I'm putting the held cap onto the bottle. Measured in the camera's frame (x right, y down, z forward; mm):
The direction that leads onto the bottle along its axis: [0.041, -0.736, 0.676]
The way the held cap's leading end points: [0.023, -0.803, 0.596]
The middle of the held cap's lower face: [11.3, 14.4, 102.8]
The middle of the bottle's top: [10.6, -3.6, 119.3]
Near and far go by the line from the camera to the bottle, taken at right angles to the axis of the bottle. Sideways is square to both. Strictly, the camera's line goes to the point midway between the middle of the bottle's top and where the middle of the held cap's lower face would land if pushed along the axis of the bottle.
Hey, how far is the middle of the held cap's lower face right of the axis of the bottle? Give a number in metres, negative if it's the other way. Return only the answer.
0.002
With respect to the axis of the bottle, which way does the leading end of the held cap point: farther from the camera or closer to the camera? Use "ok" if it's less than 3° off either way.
Closer
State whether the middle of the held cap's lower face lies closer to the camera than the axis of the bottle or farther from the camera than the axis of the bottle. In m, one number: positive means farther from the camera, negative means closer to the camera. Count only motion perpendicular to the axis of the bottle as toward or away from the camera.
0.000
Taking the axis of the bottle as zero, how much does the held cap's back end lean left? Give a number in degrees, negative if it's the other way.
0
